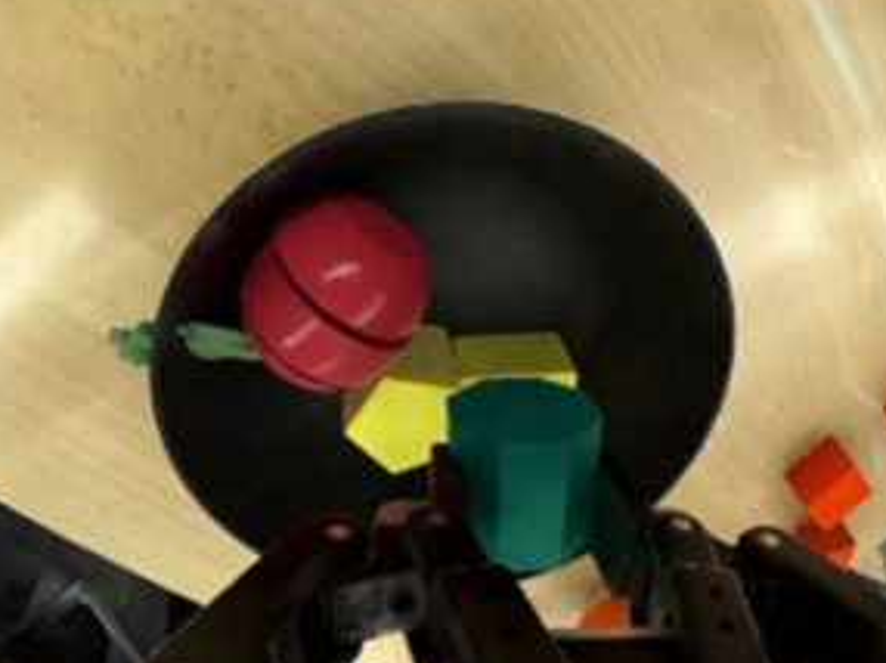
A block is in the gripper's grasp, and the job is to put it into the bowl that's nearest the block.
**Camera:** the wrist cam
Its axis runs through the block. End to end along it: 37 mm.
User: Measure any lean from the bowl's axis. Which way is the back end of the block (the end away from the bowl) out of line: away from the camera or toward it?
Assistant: Toward it
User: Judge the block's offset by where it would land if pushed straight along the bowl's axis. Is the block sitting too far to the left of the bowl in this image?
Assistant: No
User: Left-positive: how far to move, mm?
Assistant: 12 mm
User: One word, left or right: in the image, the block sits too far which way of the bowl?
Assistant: right
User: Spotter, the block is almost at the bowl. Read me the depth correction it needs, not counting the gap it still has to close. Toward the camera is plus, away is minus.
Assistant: +10 mm
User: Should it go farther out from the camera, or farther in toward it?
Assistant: Farther in toward the camera, 10 mm.
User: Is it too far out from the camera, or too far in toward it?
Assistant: Too far out from the camera, 10 mm.
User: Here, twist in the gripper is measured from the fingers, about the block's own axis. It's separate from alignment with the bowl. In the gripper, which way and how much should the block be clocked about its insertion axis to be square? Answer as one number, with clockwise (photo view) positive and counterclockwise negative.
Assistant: 5°
